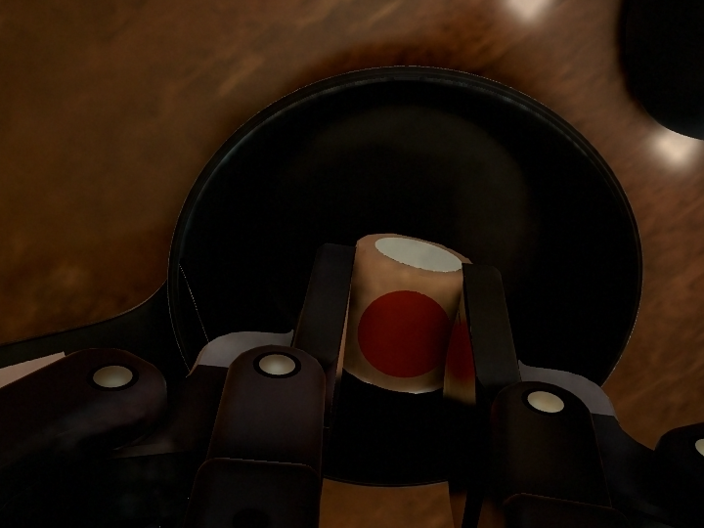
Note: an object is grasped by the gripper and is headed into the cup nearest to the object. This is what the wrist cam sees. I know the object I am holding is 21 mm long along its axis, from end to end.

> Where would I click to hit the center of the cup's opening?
(402, 293)
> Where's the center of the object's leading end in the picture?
(403, 289)
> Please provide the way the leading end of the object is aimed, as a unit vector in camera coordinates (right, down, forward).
[0.04, -0.31, 0.95]
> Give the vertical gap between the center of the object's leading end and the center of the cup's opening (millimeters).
0 mm
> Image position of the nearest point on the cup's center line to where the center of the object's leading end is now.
(402, 293)
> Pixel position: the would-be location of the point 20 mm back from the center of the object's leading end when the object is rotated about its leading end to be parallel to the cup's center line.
(405, 331)
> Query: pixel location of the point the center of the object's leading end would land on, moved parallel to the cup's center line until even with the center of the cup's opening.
(403, 289)
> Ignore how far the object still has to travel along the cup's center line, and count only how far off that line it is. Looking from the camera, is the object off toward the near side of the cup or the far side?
Near side
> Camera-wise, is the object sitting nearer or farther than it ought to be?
nearer
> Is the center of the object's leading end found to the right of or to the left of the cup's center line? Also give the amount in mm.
0 mm
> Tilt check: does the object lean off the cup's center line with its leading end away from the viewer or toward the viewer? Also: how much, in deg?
0 degrees
